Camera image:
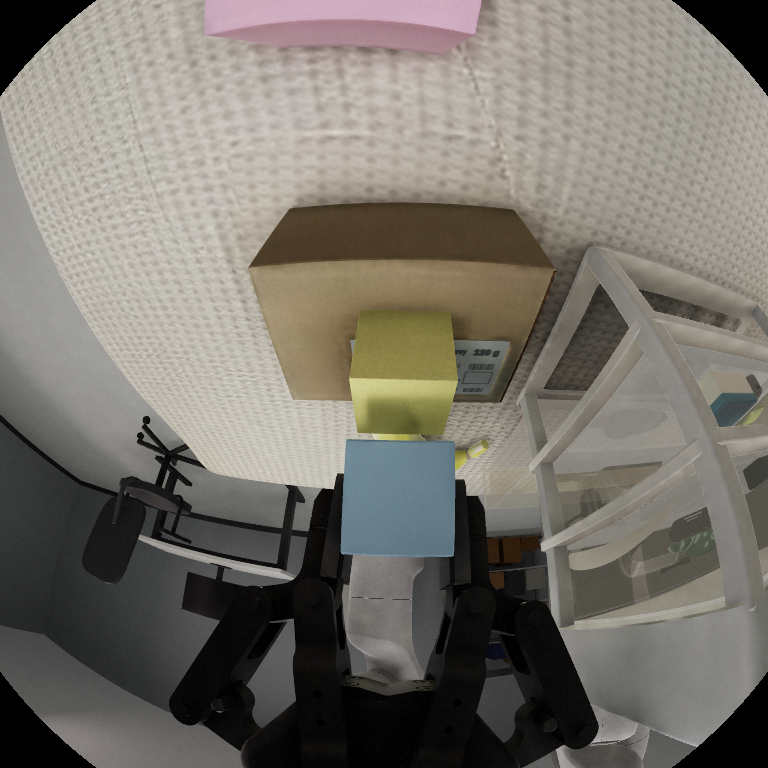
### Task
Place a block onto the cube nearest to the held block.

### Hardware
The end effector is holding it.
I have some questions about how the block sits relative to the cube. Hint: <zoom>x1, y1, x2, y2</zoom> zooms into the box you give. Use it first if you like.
<zoom>290, 330, 560, 600</zoom>
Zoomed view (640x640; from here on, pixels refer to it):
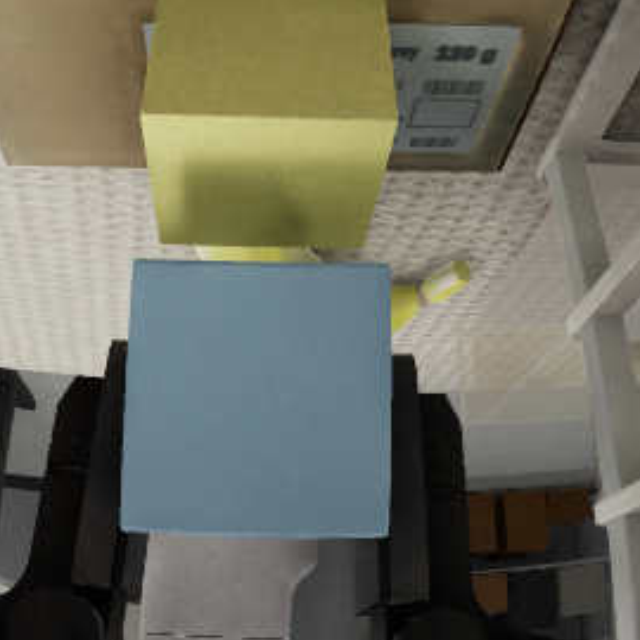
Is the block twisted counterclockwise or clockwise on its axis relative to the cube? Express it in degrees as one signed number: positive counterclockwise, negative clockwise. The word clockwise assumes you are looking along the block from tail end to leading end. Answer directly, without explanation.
1
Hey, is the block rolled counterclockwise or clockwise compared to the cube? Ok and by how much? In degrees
counterclockwise, 1°
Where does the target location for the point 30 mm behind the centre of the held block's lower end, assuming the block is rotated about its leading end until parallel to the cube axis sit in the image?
[256, 478]
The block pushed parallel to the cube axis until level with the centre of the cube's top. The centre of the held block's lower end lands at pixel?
[262, 210]
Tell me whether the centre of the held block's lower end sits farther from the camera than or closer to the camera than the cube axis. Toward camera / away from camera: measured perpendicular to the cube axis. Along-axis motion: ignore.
farther
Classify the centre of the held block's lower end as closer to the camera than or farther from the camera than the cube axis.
farther
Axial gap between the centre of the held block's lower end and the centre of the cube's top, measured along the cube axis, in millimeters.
12 mm
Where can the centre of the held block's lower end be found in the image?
[261, 280]
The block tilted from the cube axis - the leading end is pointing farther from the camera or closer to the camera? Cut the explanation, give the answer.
closer
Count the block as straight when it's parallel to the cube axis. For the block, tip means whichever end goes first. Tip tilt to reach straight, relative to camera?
19° away from the camera.
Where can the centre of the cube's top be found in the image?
[265, 191]
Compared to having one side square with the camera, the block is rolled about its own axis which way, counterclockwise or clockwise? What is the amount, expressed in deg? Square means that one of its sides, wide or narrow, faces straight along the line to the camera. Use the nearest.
0°
